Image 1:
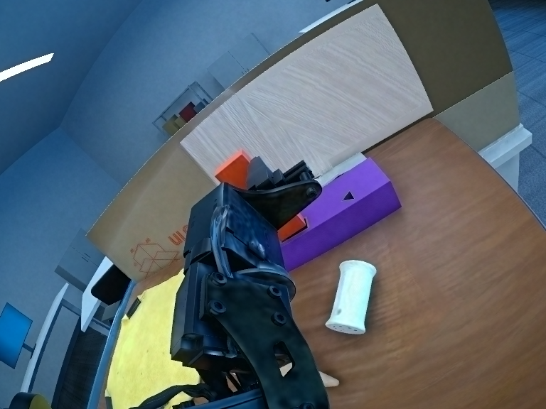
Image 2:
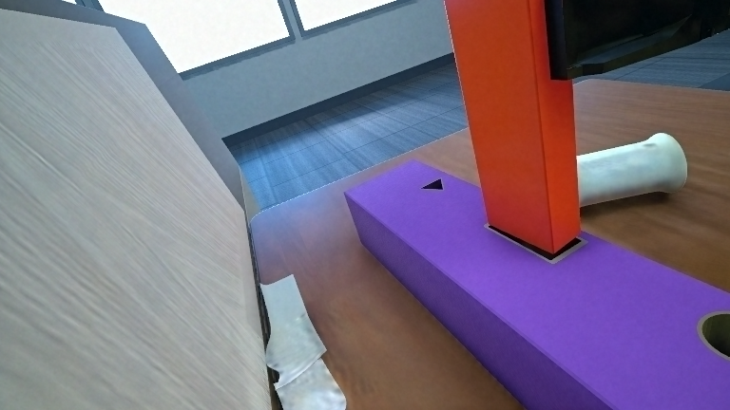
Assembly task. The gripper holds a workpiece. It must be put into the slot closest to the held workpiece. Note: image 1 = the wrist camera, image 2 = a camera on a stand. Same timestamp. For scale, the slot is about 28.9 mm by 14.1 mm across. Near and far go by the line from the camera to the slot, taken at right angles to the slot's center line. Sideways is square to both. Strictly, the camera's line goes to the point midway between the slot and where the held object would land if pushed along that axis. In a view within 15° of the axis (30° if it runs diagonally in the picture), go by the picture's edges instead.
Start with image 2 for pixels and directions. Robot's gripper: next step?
Turn the workpiece 3 deg clockwise, as seen from its upper end. Then push it straight in.
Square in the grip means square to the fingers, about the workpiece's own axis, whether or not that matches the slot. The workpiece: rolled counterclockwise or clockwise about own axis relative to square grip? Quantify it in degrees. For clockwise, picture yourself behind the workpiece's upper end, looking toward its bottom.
Counterclockwise, 1 deg
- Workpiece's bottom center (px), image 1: (292, 229)
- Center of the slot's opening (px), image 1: (293, 230)
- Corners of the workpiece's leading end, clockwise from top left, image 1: (279, 232), (303, 217), (306, 225), (281, 241)
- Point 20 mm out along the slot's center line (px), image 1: (281, 217)
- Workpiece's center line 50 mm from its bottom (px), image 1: (258, 193)
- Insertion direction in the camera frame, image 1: [0.60, 0.62, 0.51]
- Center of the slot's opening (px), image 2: (531, 233)
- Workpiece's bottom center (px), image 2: (531, 228)
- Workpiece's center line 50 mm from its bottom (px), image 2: (513, 91)
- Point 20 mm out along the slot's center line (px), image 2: (526, 183)
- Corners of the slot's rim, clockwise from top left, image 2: (487, 226), (515, 210), (582, 240), (550, 260)
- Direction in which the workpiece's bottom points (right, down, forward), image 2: [0.31, 0.82, 0.48]
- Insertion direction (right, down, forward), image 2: [0.28, 0.84, 0.46]
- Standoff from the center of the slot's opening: 2 mm
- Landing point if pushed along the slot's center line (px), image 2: (531, 233)
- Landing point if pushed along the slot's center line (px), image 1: (293, 230)
